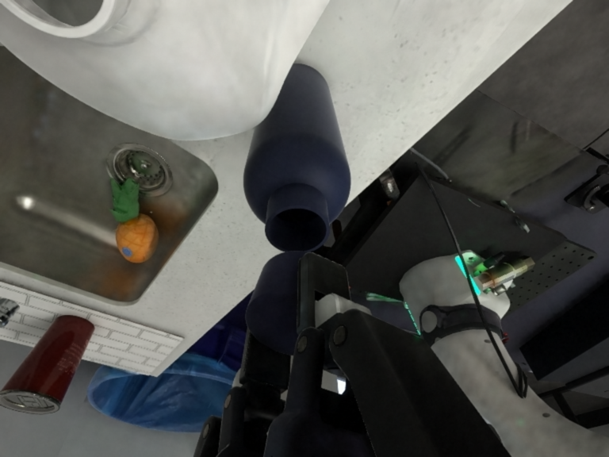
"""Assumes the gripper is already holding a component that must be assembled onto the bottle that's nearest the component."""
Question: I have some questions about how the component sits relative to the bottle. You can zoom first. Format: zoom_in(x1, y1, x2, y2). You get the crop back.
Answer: zoom_in(210, 150, 420, 360)
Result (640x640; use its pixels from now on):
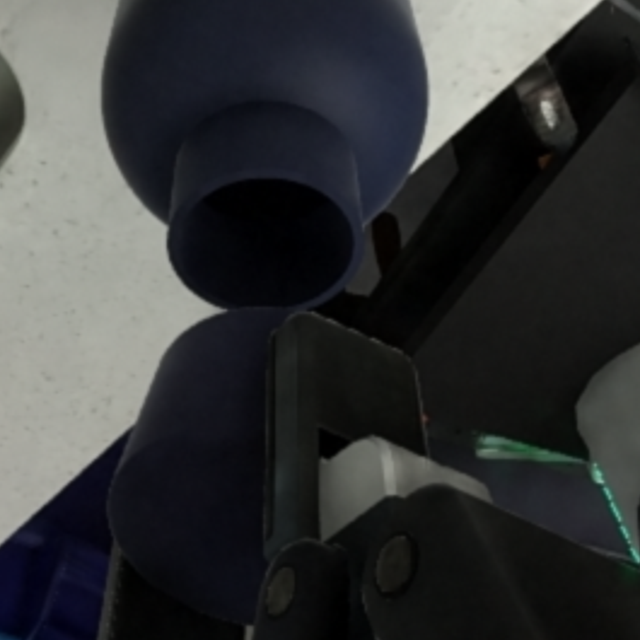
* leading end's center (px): [281, 404]
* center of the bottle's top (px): [266, 247]
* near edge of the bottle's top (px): [264, 167]
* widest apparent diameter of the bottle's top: 197 px
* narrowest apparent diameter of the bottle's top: 146 px
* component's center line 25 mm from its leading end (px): [253, 527]
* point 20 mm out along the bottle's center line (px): [266, 327]
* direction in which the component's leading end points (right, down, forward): [0.15, -0.56, 0.82]
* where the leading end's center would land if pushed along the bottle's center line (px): [278, 278]
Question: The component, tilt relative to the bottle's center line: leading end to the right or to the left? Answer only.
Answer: right
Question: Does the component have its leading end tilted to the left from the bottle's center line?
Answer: no
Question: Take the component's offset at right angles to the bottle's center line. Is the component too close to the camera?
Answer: No.
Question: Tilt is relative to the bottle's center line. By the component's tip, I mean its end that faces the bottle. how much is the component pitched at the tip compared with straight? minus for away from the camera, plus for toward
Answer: -7.0°
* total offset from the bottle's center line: 8.1 mm
